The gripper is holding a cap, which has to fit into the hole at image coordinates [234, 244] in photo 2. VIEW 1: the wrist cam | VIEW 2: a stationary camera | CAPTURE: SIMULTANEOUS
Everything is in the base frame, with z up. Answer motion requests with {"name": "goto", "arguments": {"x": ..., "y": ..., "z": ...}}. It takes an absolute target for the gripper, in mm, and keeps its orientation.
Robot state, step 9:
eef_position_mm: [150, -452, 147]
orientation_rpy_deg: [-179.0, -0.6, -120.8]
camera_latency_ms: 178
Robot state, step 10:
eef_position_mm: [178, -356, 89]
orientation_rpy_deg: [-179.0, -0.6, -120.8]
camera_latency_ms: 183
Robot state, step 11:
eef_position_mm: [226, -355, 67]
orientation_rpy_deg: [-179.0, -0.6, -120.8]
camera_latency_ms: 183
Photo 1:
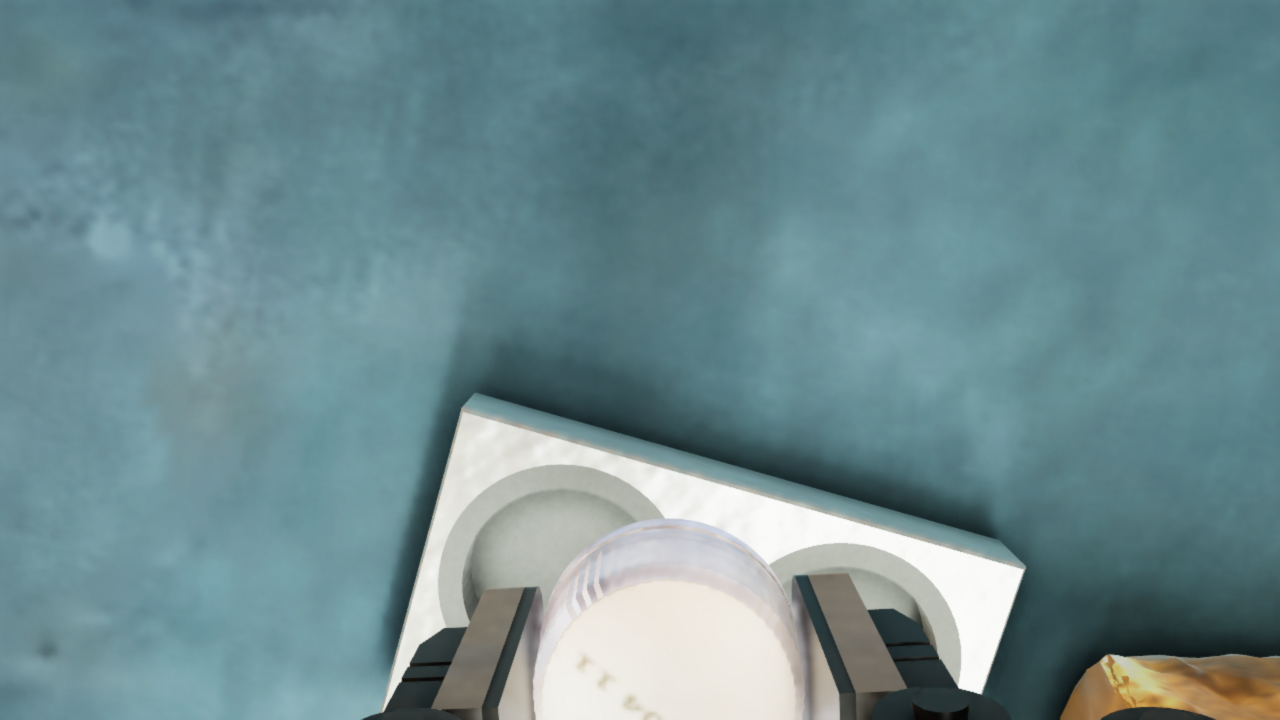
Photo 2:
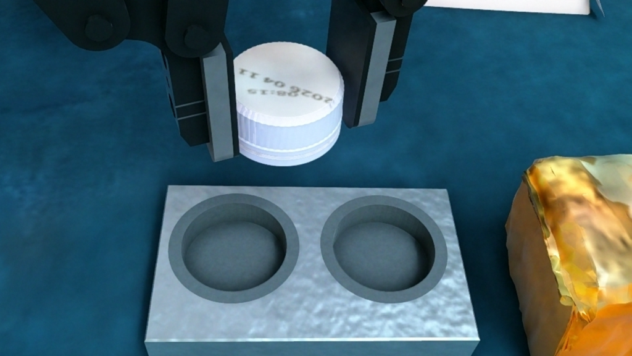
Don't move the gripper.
{"name": "goto", "arguments": {"x": 226, "y": -355, "z": 67}}
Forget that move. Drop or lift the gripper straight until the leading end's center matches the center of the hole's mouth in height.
{"name": "goto", "arguments": {"x": 226, "y": -355, "z": 23}}
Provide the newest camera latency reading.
183 ms
